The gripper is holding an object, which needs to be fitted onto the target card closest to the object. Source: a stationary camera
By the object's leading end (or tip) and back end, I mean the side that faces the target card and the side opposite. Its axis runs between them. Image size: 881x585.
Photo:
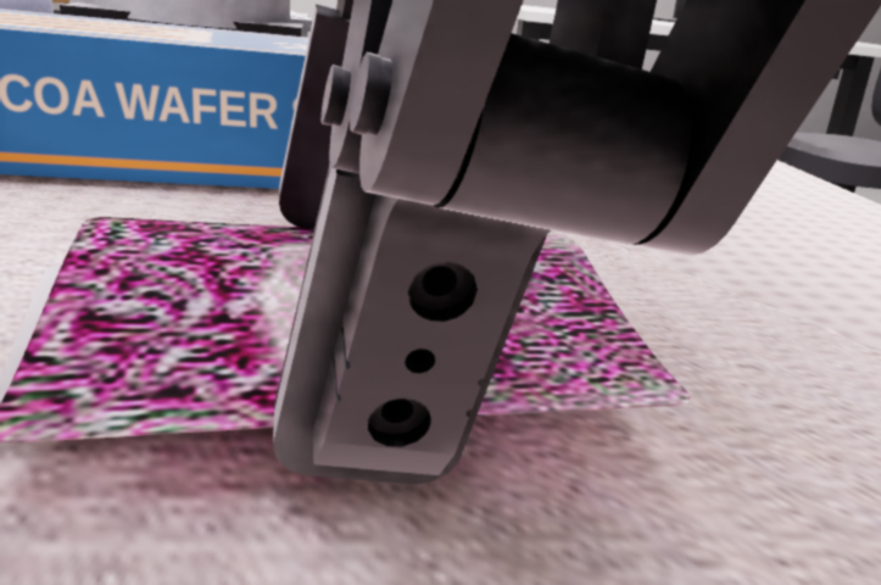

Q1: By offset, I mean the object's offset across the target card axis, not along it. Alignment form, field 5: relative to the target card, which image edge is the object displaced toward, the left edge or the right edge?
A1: Right edge
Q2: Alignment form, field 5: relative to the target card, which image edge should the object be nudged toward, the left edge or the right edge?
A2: Left edge
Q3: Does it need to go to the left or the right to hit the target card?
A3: left
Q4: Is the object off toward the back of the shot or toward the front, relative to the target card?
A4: Toward the front
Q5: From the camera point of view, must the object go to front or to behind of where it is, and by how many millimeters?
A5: To behind, 18 mm
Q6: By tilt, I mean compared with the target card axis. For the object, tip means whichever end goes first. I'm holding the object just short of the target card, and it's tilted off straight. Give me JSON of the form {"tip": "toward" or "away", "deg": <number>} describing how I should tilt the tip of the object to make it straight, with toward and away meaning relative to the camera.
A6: {"tip": "toward", "deg": 8}
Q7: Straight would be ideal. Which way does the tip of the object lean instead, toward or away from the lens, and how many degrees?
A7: Away from the lens, 8°
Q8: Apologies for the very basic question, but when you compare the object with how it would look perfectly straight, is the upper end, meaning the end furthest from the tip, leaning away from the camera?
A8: No
